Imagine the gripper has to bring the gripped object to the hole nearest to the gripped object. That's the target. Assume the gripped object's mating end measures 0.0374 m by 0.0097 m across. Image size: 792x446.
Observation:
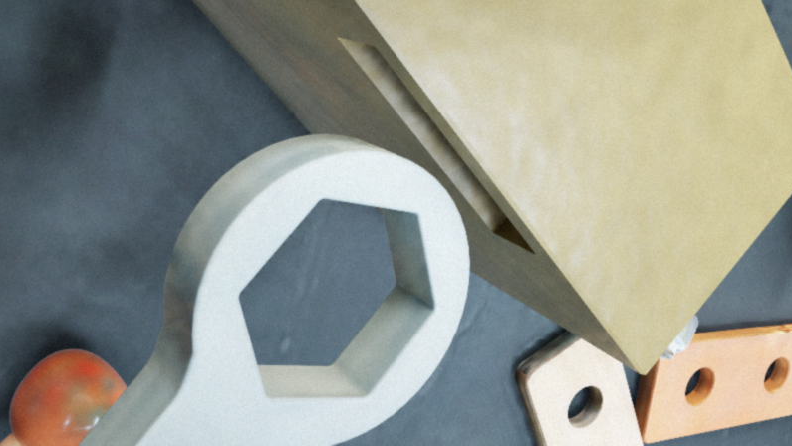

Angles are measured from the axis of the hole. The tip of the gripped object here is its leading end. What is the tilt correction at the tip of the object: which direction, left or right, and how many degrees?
Right, 5°
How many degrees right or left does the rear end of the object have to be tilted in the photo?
5° left.
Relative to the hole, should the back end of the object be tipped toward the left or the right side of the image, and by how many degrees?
Toward the left side, 5 degrees
